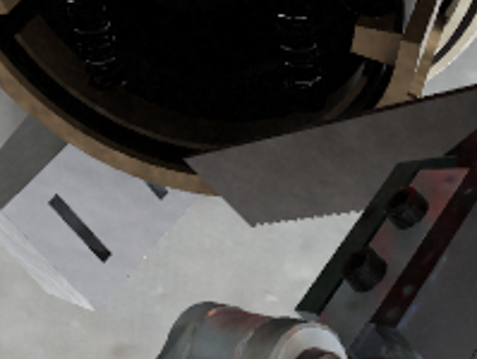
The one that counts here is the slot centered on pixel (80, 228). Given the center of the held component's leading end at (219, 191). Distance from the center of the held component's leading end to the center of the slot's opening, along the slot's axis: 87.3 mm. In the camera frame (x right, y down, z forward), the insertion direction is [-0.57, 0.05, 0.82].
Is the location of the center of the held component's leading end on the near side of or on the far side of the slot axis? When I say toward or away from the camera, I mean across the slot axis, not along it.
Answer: near side
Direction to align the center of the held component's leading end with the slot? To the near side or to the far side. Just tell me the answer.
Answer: far side
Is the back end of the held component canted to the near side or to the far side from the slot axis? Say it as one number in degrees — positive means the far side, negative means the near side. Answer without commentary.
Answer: 3
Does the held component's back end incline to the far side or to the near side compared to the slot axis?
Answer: far side
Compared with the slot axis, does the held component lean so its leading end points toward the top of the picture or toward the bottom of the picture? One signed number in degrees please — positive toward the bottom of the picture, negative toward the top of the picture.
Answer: 10
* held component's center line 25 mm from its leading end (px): (285, 179)
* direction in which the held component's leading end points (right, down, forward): [-0.63, 0.21, 0.75]
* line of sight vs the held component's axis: 36°
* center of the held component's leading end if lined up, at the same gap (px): (225, 263)
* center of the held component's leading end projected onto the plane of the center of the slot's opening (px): (75, 173)
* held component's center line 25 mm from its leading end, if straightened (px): (278, 198)
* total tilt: 11°
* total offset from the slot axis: 17.4 mm
